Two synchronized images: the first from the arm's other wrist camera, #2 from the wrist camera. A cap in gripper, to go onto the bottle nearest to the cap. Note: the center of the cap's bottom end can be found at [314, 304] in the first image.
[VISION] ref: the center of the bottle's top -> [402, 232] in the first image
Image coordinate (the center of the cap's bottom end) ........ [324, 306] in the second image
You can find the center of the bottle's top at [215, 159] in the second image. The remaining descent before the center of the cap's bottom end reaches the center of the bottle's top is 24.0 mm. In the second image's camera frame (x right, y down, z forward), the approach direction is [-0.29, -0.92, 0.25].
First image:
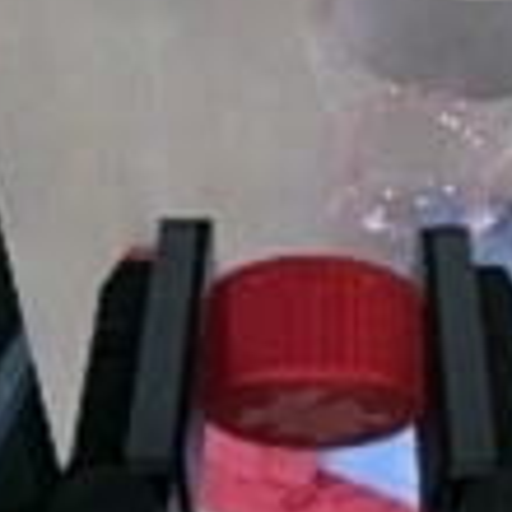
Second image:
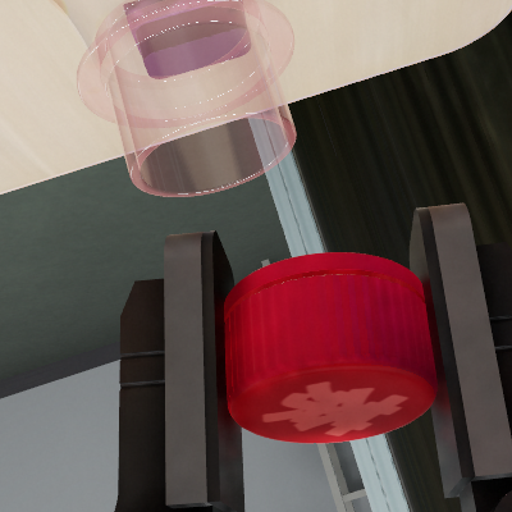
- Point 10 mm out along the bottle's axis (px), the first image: [391, 278]
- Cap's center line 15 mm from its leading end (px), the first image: [312, 409]
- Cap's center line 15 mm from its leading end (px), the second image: [333, 401]
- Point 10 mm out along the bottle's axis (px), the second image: [233, 221]
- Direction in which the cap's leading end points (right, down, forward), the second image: [-0.07, -0.86, 0.51]
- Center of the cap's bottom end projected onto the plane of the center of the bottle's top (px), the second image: [277, 160]
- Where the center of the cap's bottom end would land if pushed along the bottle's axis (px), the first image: [348, 188]
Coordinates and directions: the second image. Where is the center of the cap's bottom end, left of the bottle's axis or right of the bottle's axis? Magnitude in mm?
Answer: Right, 8.8 mm
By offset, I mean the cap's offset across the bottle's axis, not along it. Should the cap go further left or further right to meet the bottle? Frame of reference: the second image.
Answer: left
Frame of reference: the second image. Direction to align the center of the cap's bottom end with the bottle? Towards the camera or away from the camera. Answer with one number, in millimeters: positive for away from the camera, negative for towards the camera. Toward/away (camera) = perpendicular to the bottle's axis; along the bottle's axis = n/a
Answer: -7.1
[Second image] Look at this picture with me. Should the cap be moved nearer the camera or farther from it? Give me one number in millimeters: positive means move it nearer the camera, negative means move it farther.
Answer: +7.1 mm
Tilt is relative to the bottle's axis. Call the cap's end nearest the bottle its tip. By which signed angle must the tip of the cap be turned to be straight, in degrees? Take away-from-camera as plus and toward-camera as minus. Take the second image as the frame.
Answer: -17°
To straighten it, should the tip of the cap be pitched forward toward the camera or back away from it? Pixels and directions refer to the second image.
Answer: The tip should be pitched forward toward the camera.
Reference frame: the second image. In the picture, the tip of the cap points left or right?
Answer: right
